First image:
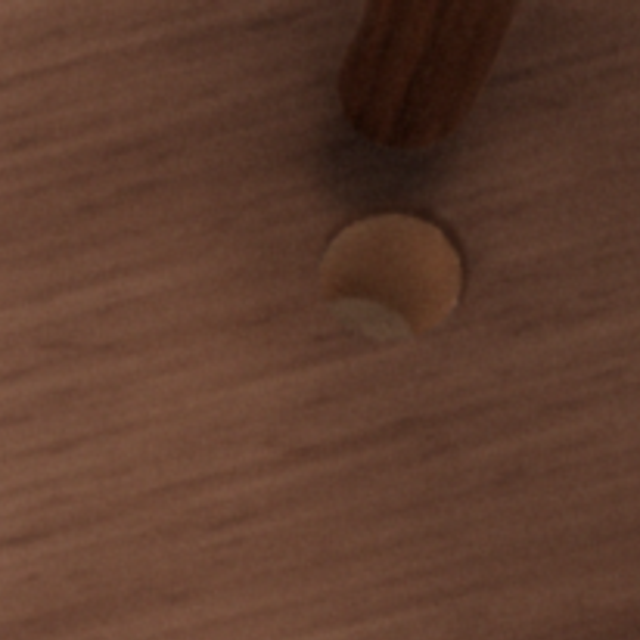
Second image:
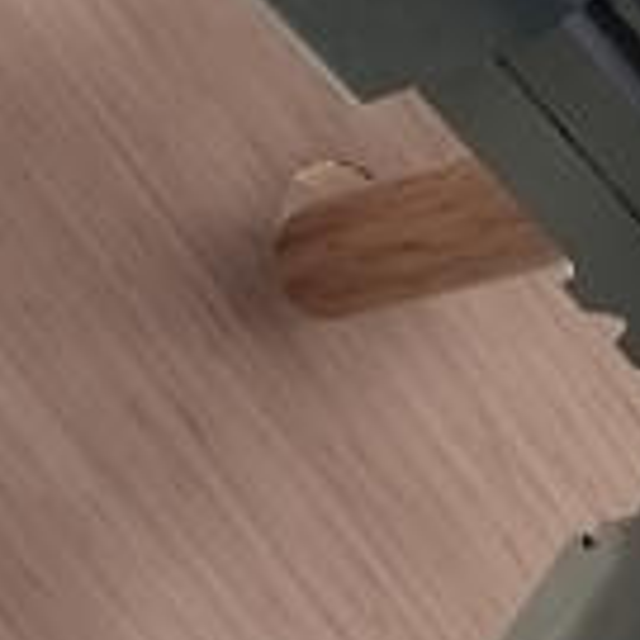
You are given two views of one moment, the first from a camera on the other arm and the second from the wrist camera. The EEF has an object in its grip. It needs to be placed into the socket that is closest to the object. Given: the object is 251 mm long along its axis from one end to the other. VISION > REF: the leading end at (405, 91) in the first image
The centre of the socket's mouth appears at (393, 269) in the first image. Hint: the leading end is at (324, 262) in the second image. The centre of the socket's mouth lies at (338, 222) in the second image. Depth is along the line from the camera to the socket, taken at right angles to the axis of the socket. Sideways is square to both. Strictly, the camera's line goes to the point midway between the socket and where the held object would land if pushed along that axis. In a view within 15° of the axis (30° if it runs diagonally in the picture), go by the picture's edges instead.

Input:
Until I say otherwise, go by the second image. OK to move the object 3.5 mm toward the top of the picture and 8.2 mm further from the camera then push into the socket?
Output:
Yes. It's already straight, so go ahead.
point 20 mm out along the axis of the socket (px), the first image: (498, 45)
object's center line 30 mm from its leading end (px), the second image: (494, 215)
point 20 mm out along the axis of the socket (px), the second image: (446, 188)
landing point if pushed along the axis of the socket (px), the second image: (281, 274)
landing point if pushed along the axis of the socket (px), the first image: (367, 181)
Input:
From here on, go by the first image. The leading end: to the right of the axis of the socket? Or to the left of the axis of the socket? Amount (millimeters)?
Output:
left, 5.4 mm
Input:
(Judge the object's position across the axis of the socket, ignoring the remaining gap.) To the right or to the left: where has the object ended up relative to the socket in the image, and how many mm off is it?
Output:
To the left, 5.4 mm
